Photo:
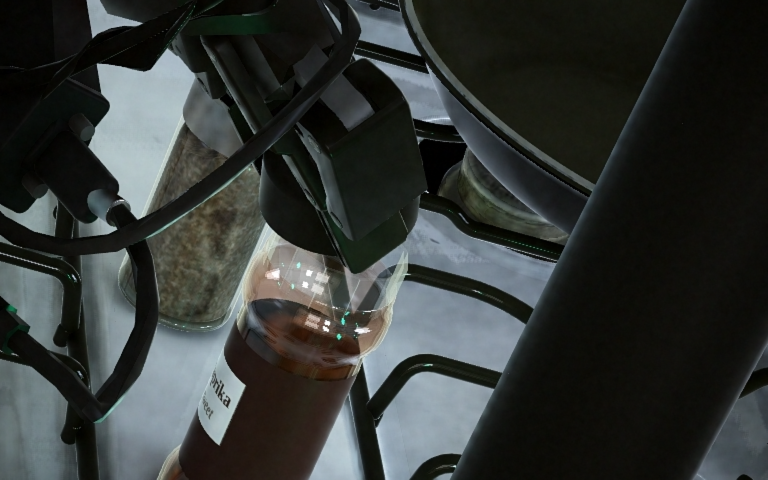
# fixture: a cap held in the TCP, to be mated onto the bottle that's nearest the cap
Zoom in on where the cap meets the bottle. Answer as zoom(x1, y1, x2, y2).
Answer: zoom(190, 40, 520, 370)
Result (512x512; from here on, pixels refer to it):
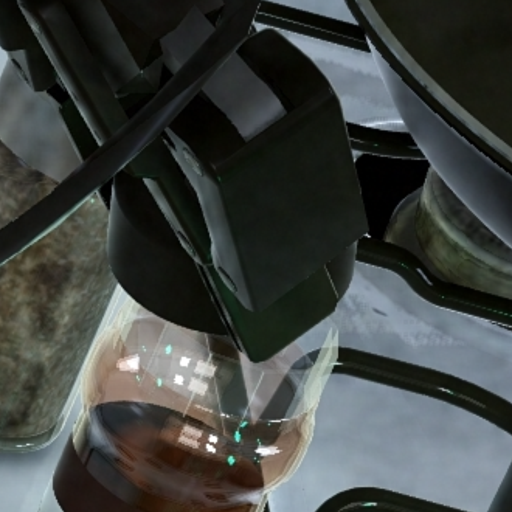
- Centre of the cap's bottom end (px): (230, 255)
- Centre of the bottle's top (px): (239, 309)
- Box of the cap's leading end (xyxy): [106, 176, 353, 338]
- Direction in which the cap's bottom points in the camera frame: [-0.10, 0.75, 0.65]
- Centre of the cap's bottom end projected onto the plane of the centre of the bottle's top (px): (210, 300)
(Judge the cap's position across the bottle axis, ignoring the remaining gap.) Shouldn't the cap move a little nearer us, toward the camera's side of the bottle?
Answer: No
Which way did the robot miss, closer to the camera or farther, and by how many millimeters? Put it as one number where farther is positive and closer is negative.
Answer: -2 mm
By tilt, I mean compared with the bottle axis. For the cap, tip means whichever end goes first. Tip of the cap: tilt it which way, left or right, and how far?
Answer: 13° to the left
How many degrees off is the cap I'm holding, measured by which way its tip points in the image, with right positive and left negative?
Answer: 13°
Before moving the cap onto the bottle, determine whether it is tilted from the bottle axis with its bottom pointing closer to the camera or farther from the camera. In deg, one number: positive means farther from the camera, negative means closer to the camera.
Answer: 13
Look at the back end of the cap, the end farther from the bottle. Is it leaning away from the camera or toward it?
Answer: Toward it
